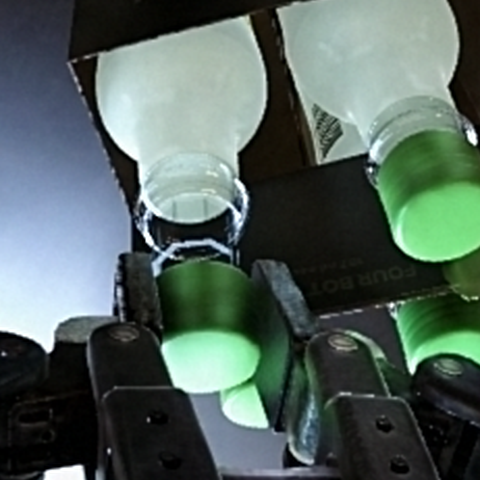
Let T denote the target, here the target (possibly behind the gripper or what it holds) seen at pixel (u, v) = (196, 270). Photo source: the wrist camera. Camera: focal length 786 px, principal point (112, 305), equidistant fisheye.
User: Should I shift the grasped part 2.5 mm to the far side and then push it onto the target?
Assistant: Not yet. That move goes the wrong way. Move the grasped part 2.5 mm to the near side. Then push it straight on.
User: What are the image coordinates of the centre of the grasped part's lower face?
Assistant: (199, 296)
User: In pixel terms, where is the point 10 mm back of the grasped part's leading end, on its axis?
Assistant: (202, 333)
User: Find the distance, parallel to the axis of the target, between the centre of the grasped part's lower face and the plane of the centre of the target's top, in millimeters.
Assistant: 5.4 mm
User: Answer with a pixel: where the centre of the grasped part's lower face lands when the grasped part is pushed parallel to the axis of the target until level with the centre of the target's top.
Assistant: (198, 278)
